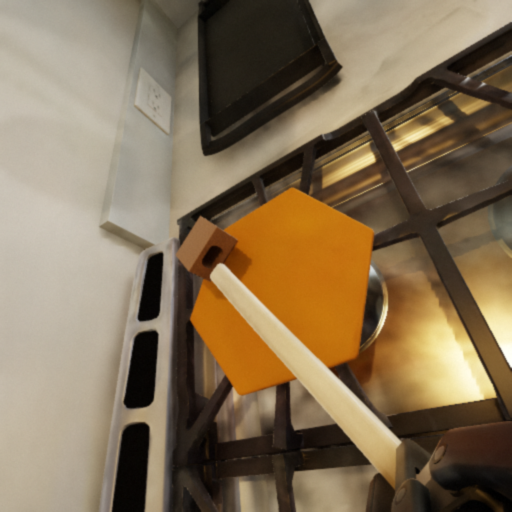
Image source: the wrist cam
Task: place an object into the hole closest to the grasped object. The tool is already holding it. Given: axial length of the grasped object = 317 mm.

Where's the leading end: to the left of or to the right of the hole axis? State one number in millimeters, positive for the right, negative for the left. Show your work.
Leading end at x=216, y=270, hole at x=212, y=257
Gap along the axis ≈ 19.9 mm
Pushed straight in, it lands at x=207, y=261
Its miss has a component of 5.4 px to the left
Scale that way ≈ 1.17 px/mm
Offset = 5.4 / 1.17 = 4.6 mm
Answer: -4.6
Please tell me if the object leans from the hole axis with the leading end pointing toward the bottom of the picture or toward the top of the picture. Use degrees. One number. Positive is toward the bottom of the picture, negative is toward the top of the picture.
-11
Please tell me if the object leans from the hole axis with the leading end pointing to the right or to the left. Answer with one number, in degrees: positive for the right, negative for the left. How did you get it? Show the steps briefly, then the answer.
Leading end at x=216, y=270
50 mm back along its center line: x=251, y=307
If it were straight, that would be at x=243, y=297
The difference has a component of 8.2 px to the right
At about 1.43 px/mm, that's 8.2 / 1.43 = 5.7 mm
Its back end leans asin(5.7 / 50) = 7° that way, so its leading end points to the left
Answer: -7
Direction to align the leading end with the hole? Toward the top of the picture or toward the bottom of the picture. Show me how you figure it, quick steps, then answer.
Leading end at x=216, y=270, hole at x=212, y=257
Gap along the axis ≈ 19.9 mm
Pushed straight in, it lands at x=207, y=261
Its miss has a component of 3.7 px toward the bottom of the picture
Scale that way ≈ 1.13 px/mm
Offset = 3.7 / 1.13 = 3.3 mm
Answer: up
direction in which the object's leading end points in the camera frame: [-0.55, -0.46, 0.69]
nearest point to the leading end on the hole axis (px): x=221, y=265
